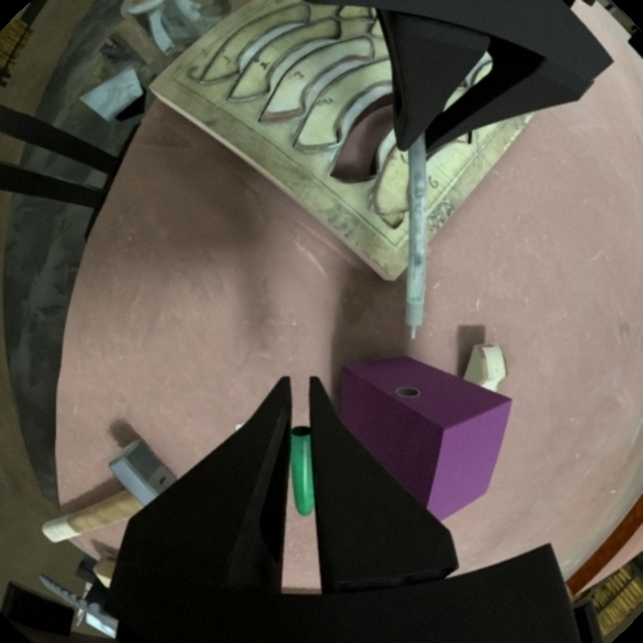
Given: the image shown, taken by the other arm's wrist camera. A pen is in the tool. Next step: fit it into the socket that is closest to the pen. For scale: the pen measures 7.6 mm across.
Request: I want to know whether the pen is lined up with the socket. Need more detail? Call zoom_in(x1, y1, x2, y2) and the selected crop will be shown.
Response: zoom_in(280, 270, 480, 470)
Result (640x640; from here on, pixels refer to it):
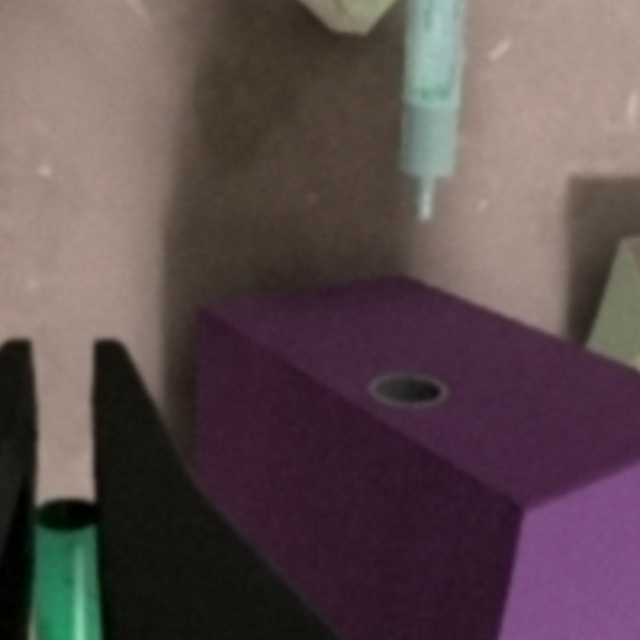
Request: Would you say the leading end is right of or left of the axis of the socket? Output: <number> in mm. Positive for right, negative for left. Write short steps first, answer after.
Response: Leading end at [422, 219], socket at [408, 389]
Gap along the axis ≈ 25.3 mm
Pushed straight in, it lands at [409, 389]
Its miss has a component of 1.3 px right
Scale that way ≈ 6.82 px/mm
Offset = 1.3 / 6.82 = 0.2 mm
Final answer: 0.2
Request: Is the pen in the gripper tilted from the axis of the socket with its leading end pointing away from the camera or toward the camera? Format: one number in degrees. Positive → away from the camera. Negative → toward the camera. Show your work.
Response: If it were straight, the pen would be seen about 77° from end-on
It's seen about 71° from end-on
Its back end leans 77 - 71 = 6° toward the camera, so its leading end points away from the camera
Final answer: 6
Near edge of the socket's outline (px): [407, 403]
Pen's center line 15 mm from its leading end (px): [430, 113]
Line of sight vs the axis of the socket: 67°
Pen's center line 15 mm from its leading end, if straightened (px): [427, 111]
